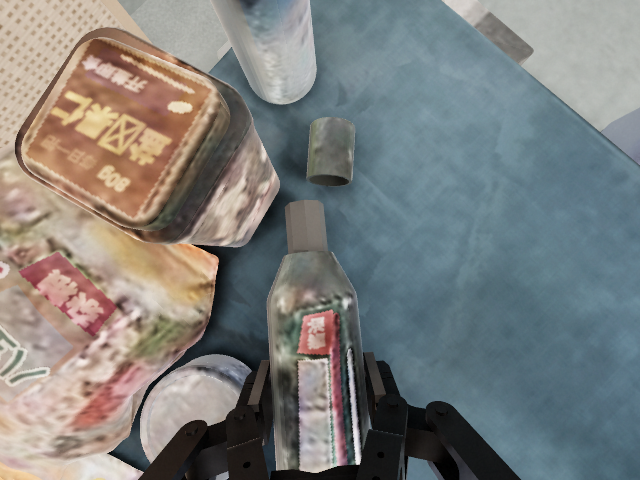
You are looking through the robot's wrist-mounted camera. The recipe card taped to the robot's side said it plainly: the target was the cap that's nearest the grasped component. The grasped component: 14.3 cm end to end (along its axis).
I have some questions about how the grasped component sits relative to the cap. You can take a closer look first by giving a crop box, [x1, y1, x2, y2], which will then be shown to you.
[220, 130, 440, 350]
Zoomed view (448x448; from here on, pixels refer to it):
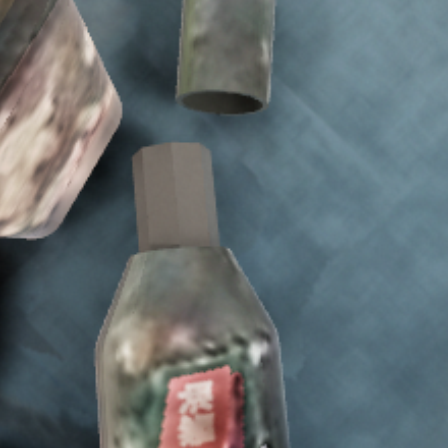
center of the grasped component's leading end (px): (171, 153)
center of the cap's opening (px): (222, 103)
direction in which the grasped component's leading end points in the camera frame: [-0.09, -0.98, 0.16]
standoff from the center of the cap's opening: 16 mm
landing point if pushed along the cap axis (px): (175, 97)
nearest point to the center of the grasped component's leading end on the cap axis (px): (218, 158)
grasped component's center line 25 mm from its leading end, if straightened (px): (164, 240)
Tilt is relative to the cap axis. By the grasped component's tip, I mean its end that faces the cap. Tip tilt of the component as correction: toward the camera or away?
As correction, the tip should be tilted 5° toward the camera.
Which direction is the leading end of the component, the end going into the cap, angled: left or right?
left
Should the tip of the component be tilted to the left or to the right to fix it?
The tip should be tilted to the right.
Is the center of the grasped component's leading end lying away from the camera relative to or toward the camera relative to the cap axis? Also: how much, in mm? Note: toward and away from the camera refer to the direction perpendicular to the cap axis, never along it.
Hard to tell from this view: somewhere between 11 mm toward and 1 mm toward. I'd look again from closer, or from another side.
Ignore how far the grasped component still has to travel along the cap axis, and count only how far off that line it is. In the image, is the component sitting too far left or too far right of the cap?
Left
